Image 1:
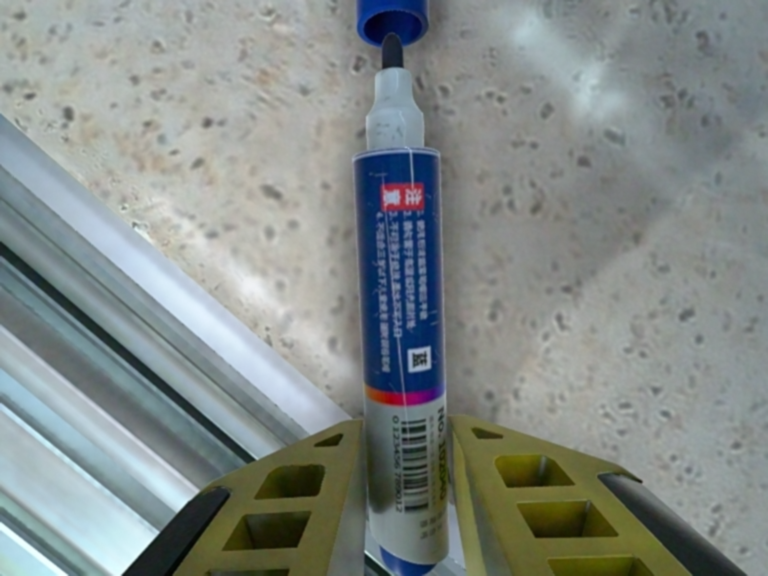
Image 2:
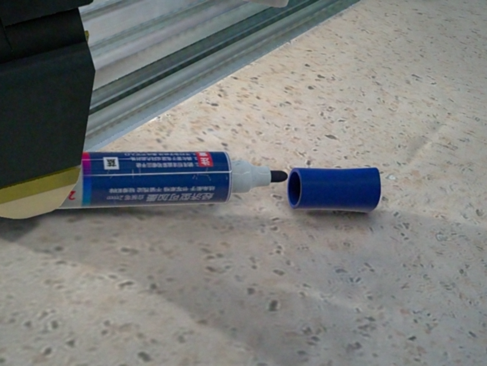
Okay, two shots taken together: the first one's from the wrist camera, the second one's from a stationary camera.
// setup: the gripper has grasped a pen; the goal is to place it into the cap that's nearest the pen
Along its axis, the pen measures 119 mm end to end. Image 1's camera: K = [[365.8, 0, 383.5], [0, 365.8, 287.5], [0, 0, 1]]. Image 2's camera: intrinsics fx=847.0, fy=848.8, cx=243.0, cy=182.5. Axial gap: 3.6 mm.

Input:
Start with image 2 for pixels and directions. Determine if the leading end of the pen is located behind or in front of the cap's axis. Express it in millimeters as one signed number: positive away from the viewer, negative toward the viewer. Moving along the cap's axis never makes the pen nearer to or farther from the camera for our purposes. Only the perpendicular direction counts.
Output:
-2.5
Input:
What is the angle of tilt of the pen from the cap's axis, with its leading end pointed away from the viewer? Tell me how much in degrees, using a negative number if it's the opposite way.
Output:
-1
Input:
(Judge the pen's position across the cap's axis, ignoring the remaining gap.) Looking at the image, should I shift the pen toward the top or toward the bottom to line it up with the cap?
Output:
Shift it toward the bottom of the image.
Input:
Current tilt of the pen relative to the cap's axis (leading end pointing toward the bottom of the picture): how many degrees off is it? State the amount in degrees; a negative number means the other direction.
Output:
-2
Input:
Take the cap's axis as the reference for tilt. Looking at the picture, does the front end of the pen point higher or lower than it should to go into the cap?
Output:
higher
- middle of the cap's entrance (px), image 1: (392, 29)
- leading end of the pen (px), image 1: (391, 33)
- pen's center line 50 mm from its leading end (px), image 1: (400, 278)
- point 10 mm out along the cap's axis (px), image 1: (394, 78)
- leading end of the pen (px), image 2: (287, 176)
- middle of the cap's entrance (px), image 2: (294, 188)
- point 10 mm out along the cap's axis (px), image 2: (268, 187)
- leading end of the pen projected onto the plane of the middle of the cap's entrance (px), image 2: (297, 176)
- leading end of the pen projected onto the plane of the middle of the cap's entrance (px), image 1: (391, 14)
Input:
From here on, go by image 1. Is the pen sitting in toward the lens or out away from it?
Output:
in
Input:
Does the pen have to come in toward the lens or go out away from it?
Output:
out
